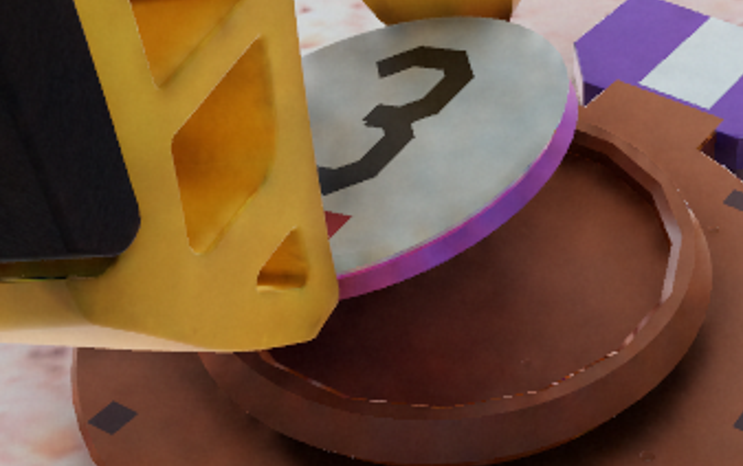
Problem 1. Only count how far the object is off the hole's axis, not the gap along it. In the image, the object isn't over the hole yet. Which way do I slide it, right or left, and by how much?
Right, 6 mm
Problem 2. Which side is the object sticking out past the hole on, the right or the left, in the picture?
left
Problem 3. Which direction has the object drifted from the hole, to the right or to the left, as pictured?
It has drifted to the left.
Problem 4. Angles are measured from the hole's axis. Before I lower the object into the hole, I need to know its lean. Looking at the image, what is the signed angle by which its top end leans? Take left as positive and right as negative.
16°
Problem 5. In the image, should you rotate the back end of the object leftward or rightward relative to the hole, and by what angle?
Rightward, 16°
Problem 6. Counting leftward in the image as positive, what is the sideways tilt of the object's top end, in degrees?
16°
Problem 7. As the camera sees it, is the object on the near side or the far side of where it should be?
the far side
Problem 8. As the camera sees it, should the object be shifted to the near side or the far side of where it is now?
the near side
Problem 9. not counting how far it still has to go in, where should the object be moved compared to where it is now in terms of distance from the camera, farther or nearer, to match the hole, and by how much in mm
nearer, 5 mm
